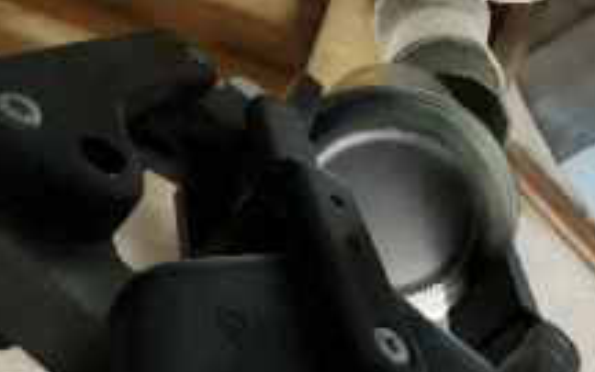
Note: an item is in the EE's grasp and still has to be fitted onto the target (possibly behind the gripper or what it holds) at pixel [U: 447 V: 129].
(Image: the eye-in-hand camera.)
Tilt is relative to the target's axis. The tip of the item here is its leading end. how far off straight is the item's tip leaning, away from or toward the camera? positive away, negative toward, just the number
+4°

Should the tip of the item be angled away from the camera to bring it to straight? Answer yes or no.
no

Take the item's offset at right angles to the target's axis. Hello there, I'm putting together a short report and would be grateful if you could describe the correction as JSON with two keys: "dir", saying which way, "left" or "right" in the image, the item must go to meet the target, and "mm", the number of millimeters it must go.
{"dir": "right", "mm": 20}

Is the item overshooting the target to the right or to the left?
left

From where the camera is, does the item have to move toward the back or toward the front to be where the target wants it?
back

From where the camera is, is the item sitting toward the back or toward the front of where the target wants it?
front

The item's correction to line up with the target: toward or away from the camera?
Away
